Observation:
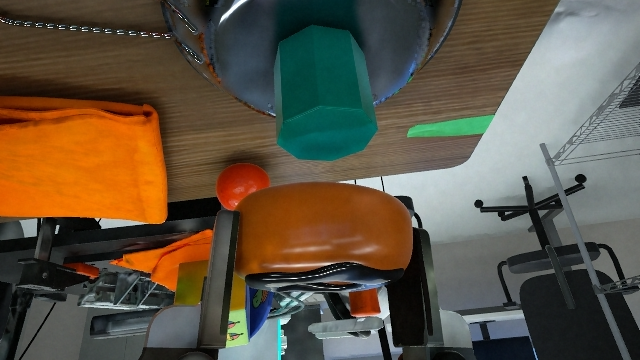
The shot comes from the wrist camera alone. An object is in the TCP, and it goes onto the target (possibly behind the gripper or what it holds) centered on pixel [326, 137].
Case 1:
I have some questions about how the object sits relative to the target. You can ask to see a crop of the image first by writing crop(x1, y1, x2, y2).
crop(140, 0, 460, 320)
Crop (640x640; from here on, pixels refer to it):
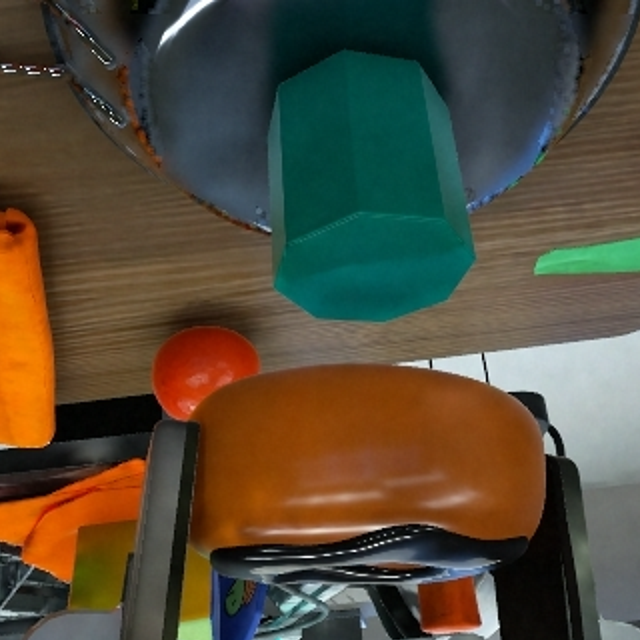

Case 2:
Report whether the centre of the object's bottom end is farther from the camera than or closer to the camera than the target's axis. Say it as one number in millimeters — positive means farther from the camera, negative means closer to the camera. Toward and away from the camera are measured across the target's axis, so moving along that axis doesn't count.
-1

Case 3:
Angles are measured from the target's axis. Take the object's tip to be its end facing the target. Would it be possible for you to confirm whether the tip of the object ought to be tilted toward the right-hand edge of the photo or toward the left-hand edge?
It ought to be tilted toward the left-hand edge.

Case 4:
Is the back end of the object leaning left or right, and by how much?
Left, 6°

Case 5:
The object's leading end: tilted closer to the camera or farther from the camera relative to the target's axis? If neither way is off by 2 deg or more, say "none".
Closer

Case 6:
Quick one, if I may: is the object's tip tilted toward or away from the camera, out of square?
Toward

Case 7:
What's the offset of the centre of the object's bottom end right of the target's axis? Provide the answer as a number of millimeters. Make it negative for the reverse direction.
-4
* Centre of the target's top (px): (373, 275)
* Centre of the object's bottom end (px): (362, 411)
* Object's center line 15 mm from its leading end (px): (360, 495)
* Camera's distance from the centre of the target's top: 14.0 cm
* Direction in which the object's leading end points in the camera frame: [0.02, -0.93, 0.37]
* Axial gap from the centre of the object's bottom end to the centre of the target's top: 28 mm
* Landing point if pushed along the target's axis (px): (350, 275)
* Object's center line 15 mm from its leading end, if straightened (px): (370, 494)
